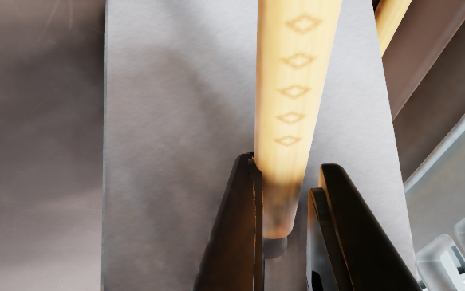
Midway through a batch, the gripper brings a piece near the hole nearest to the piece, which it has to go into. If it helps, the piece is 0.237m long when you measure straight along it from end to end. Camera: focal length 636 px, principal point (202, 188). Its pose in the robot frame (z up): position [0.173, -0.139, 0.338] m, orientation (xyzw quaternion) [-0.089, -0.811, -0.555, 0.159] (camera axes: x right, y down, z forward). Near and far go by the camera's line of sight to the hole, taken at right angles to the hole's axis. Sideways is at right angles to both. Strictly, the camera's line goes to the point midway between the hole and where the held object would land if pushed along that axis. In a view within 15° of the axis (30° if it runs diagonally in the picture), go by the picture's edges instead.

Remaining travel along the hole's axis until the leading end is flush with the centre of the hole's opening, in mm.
2.7 mm
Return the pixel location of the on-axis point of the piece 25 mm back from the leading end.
(279, 164)
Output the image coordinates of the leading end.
(272, 222)
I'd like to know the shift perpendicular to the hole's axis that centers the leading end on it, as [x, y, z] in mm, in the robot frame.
[1.8, 0.0, 1.5]
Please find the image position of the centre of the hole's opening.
(265, 237)
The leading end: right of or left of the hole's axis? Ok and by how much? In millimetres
0.2 mm right
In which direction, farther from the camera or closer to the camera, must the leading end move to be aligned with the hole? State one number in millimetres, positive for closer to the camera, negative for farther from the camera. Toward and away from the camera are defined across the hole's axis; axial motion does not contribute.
2.3
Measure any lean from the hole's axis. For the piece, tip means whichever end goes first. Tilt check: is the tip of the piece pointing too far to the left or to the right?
right
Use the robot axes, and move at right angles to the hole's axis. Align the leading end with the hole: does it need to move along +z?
Yes
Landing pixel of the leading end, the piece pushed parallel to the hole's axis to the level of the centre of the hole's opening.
(270, 227)
